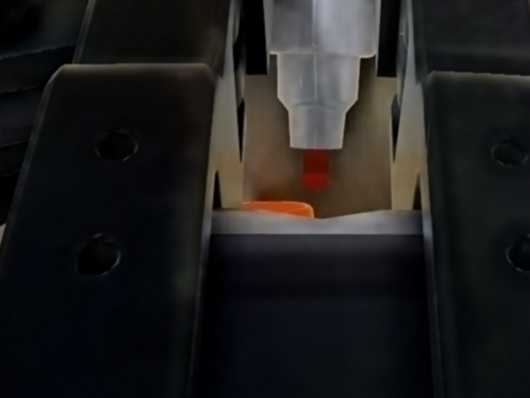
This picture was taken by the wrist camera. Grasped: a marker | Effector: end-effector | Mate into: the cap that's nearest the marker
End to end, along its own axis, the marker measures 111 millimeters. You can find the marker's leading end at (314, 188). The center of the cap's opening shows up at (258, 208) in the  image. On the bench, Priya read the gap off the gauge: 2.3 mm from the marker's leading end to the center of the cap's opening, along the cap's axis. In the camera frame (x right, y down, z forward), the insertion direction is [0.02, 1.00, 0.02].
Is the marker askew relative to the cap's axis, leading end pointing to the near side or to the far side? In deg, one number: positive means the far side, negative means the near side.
+1

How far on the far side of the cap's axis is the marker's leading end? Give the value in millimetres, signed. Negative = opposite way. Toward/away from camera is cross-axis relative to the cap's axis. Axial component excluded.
+1

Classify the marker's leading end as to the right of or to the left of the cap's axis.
right

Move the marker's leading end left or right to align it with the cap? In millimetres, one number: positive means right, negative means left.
-8

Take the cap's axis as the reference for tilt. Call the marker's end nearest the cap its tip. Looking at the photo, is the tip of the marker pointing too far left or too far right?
It's pointing too far left.

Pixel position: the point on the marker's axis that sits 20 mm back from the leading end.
(319, 48)

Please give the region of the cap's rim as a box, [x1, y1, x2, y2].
[211, 202, 304, 214]

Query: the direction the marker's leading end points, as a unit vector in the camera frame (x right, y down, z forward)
[-0.04, 1.00, 0.02]

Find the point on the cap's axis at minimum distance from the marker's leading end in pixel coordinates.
(258, 191)

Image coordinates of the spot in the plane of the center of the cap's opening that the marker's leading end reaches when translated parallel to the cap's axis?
(315, 204)

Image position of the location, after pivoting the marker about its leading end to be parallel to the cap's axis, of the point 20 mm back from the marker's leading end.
(311, 48)
